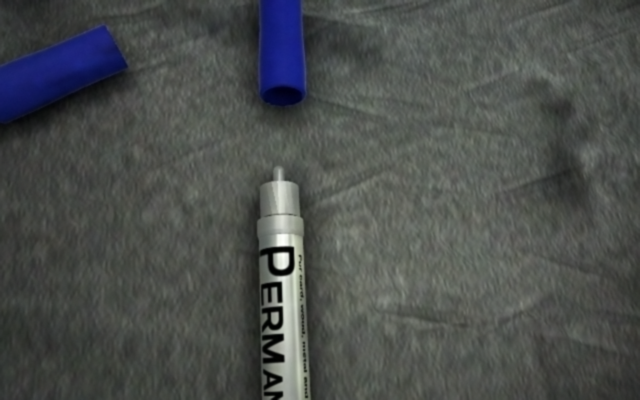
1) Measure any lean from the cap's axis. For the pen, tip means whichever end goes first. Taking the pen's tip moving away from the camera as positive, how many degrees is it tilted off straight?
3°
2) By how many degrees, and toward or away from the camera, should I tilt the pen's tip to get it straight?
3 degrees, toward the camera.
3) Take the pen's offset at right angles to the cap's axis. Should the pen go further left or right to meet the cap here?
right
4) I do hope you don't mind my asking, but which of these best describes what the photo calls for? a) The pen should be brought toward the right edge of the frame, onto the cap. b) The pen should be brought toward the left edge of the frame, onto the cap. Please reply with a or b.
a
